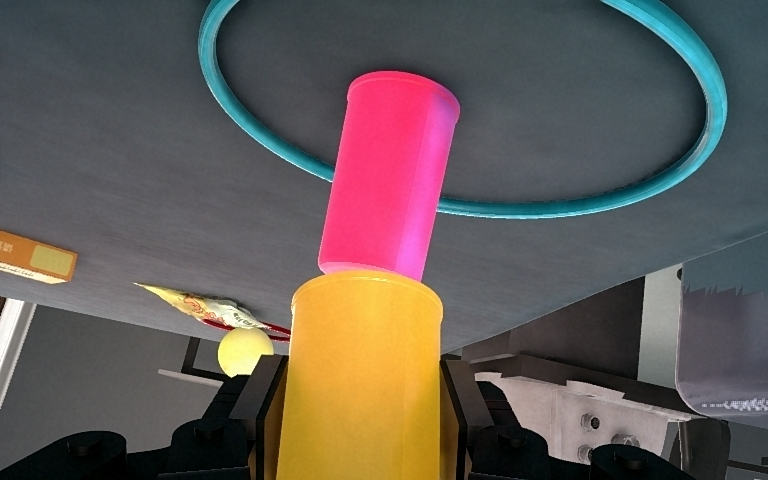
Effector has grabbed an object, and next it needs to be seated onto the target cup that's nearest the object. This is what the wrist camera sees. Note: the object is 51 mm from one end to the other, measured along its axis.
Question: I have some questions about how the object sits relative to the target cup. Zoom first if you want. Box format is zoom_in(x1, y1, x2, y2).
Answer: zoom_in(170, 50, 600, 480)
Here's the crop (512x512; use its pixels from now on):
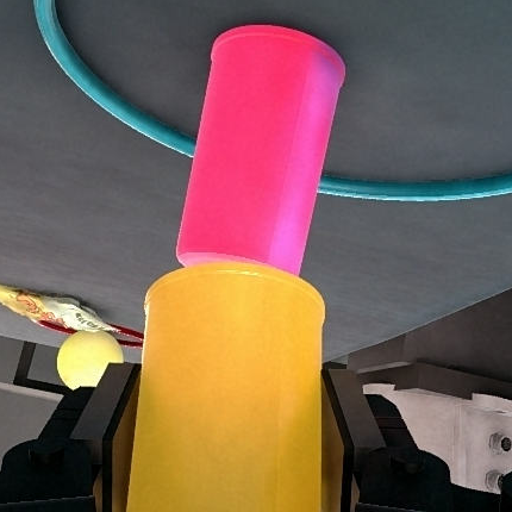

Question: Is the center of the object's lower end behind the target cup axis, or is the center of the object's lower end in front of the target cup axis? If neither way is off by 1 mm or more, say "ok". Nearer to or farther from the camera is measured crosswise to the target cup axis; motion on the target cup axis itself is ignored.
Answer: in front

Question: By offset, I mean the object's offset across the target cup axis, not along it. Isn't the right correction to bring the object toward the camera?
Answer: No

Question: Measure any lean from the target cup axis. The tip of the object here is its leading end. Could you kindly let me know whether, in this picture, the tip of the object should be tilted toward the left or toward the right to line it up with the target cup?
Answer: The tip should be tilted toward the right.

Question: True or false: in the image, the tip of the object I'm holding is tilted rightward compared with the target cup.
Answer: False

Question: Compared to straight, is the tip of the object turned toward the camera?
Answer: No
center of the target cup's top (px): (235, 273)
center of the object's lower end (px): (235, 307)
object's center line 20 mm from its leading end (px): (229, 399)
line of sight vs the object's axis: 63 deg
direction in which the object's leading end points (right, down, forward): [0.04, -0.83, 0.55]
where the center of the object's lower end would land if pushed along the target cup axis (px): (244, 262)
